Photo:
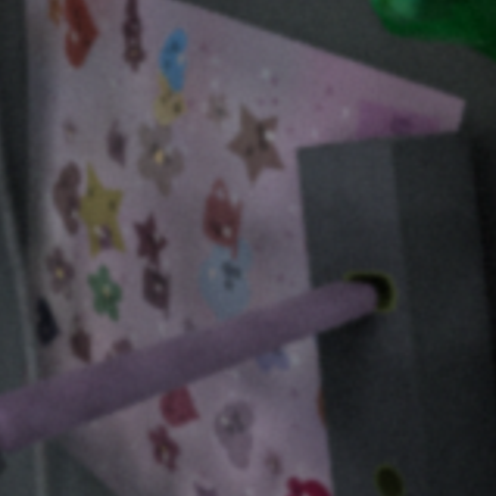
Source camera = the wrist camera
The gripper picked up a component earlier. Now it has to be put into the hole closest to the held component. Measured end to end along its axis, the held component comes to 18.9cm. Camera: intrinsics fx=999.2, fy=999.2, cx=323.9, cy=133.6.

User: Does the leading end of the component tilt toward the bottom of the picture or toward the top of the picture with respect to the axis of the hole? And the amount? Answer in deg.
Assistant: 1° up

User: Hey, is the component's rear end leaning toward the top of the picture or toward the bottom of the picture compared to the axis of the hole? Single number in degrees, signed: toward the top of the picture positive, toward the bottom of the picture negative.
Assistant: -1

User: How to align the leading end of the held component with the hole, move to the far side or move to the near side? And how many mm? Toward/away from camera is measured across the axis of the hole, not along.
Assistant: 1.9 mm to the near side

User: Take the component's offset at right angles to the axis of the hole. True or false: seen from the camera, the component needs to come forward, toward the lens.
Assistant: True

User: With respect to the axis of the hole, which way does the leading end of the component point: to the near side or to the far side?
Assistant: Far side

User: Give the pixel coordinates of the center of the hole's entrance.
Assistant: (368, 291)

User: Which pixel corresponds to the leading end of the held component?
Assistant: (358, 295)

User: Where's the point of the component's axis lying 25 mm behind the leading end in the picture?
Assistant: (295, 317)

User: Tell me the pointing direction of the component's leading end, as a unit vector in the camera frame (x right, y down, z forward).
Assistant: [0.63, -0.09, 0.77]

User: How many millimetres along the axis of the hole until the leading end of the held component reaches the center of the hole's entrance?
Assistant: 1.9 mm

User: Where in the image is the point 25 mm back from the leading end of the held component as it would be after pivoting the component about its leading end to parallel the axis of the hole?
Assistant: (288, 316)

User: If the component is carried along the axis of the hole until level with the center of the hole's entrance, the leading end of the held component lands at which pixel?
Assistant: (364, 293)
